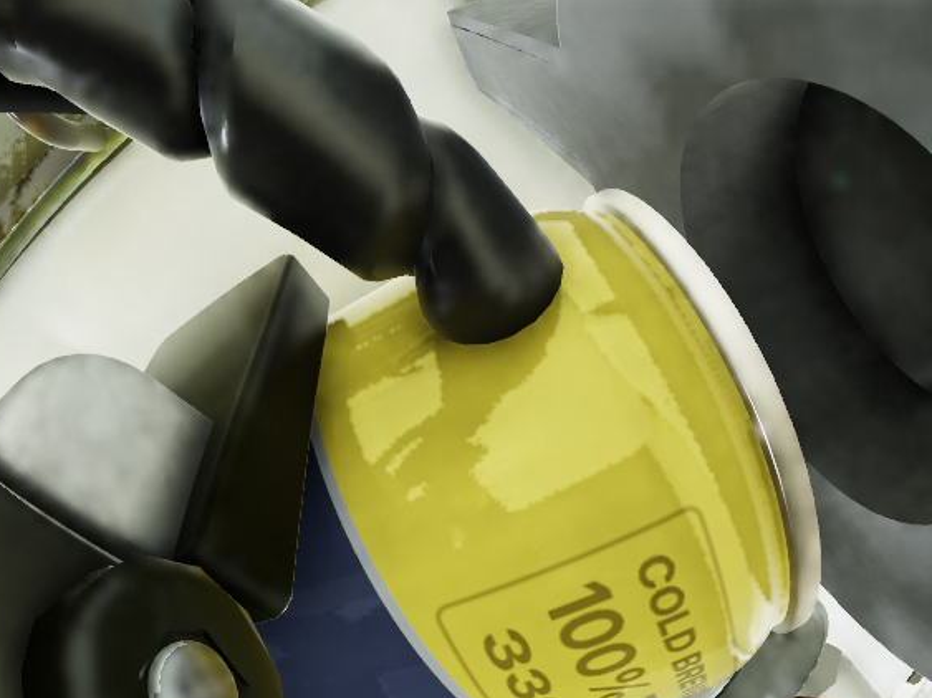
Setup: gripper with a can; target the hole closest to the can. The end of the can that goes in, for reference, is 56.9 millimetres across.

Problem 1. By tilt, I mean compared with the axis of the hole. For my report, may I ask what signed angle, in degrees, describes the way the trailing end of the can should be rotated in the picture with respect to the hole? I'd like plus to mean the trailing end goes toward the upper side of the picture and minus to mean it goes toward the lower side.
-6°
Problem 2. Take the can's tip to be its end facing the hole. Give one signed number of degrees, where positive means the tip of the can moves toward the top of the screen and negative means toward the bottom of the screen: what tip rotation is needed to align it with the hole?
6
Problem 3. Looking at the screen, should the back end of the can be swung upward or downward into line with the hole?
downward
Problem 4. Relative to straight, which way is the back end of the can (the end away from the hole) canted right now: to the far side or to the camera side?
Far side
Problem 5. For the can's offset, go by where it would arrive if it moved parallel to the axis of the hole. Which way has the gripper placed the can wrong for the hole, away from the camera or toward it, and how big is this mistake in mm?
Away from the camera, 1.0 mm.
